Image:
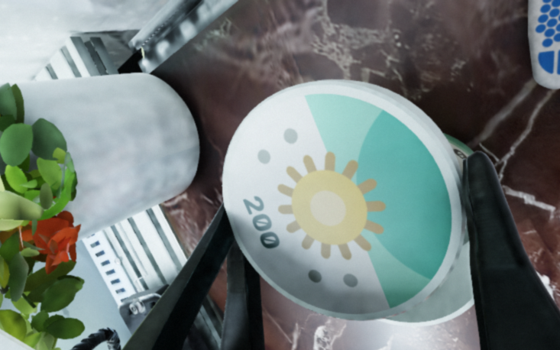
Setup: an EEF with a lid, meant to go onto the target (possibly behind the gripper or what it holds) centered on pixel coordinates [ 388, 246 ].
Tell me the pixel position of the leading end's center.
(339, 196)

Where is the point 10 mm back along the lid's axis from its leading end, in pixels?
(330, 206)

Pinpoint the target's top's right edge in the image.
(493, 271)

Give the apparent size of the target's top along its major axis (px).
195

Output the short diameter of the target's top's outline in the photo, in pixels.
159

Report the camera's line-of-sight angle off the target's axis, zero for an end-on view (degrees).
30

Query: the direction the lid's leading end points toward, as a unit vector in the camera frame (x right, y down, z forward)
[0.45, -0.30, 0.84]

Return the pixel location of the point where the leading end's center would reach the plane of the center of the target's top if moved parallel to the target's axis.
(359, 177)

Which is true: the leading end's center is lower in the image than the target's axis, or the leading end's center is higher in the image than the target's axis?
higher

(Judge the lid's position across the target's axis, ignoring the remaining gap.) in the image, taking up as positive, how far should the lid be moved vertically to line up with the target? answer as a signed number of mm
-28.7 mm

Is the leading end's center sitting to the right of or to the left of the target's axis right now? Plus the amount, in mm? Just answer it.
14.8 mm left

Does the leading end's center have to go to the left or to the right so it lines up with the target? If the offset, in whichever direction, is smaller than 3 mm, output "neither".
right

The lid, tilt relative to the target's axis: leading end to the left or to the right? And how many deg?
1° left
